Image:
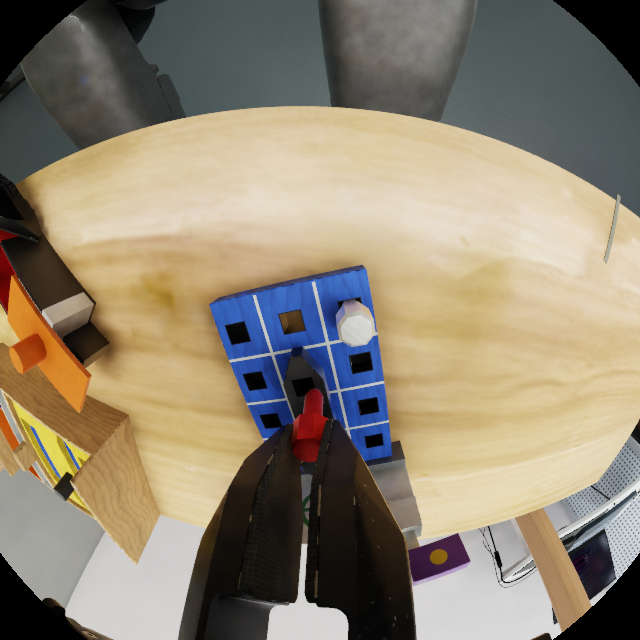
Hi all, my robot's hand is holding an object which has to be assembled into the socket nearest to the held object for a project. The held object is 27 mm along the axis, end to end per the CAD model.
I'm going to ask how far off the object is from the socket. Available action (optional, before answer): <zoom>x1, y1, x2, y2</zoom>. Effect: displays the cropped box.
<zoom>230, 360, 350, 480</zoom>
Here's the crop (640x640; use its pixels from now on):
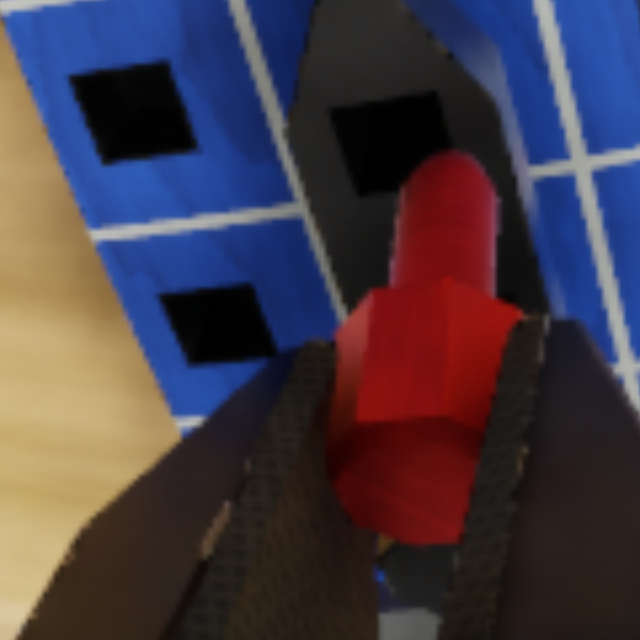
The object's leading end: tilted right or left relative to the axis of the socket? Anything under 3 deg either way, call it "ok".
ok
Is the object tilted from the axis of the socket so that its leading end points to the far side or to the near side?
near side
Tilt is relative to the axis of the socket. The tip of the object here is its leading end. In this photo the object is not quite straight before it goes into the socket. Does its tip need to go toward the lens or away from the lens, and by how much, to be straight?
Away from the lens, 6°
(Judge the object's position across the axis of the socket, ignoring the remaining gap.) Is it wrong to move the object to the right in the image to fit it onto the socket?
Yes
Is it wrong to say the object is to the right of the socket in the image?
No
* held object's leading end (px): (451, 171)
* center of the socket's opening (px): (395, 145)
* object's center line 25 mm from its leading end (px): (426, 467)
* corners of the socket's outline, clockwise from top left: (326, 108), (436, 89), (462, 181), (356, 197)
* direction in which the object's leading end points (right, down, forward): [0.04, -0.43, 0.90]
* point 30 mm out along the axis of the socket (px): (351, 462)
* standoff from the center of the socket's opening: 2.9 mm
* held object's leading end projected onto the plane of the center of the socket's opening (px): (453, 147)
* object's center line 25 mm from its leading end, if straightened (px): (430, 438)
